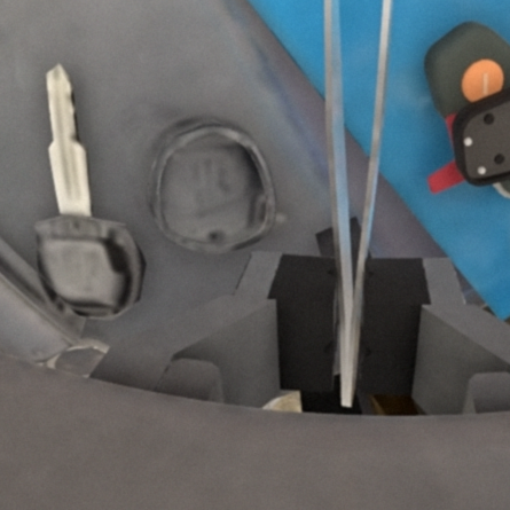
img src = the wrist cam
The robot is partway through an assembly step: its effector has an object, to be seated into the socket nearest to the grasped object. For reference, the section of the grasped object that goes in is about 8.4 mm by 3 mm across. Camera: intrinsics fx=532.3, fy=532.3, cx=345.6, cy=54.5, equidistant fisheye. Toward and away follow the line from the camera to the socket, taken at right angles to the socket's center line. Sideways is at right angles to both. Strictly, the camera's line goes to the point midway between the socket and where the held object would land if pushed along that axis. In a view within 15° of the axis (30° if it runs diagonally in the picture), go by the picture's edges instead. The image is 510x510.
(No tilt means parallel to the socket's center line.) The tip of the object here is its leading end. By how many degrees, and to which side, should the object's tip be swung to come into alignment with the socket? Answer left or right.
21 degrees, right
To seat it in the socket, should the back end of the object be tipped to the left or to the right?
left
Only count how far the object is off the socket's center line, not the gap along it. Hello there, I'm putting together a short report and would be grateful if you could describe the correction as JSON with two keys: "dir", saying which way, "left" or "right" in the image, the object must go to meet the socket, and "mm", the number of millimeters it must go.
{"dir": "right", "mm": 6.6}
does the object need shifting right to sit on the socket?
yes
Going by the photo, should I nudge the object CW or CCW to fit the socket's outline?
Nudge it 21° CCW.
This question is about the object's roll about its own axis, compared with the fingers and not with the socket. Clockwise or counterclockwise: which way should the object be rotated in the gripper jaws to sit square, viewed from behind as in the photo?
Counterclockwise
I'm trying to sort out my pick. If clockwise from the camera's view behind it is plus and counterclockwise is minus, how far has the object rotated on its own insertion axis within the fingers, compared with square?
7°
